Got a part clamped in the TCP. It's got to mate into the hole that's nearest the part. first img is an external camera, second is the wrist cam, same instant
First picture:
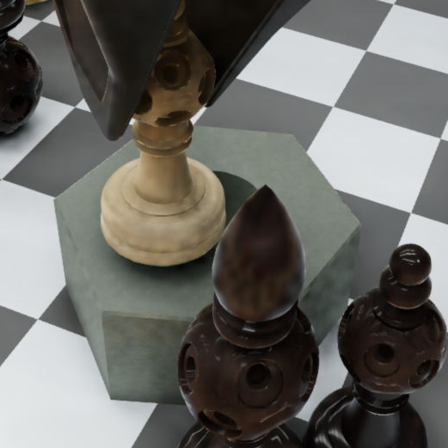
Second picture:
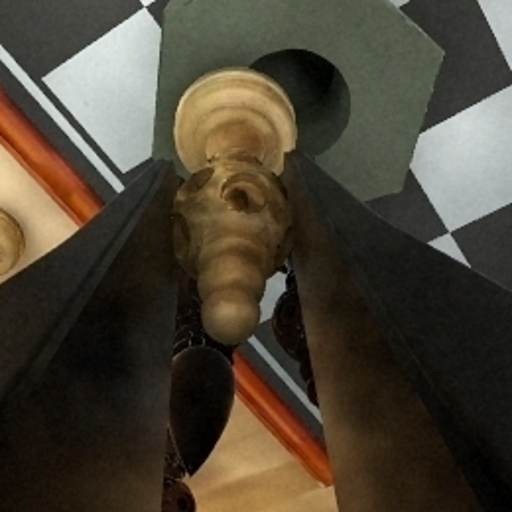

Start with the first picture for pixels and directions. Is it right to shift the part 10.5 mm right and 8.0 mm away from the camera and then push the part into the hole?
Yes. It's already straight, so go ahead.
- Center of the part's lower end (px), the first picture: (164, 222)
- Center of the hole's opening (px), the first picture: (209, 211)
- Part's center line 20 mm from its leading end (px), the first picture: (163, 158)
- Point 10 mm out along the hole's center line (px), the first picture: (209, 181)
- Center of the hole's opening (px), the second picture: (291, 108)
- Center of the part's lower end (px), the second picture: (236, 122)
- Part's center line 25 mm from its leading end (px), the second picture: (234, 174)
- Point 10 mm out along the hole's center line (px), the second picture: (293, 125)
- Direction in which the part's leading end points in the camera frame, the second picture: [0.01, -0.43, 0.90]
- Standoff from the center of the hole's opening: 4.5 mm
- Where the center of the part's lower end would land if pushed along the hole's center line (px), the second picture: (237, 114)
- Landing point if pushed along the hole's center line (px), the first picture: (165, 236)
